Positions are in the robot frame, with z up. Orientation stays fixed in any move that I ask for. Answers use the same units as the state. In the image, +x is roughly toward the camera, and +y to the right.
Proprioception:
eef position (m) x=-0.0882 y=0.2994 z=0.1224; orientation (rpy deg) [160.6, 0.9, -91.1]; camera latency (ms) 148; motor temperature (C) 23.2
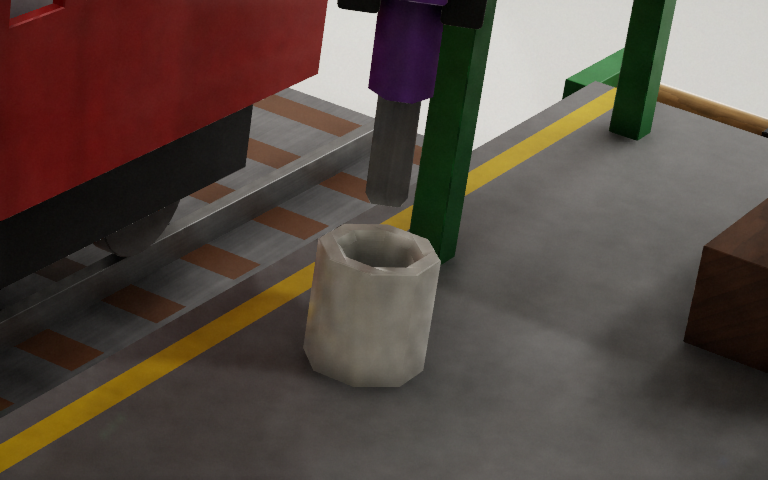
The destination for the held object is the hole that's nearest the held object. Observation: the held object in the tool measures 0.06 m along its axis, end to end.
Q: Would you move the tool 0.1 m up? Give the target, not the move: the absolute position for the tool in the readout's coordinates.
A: x=-0.0882 y=0.2994 z=0.2224
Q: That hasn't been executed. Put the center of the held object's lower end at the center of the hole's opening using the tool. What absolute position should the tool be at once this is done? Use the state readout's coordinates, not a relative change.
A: x=-0.0889 y=0.2996 z=0.1117
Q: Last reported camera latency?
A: 148 ms
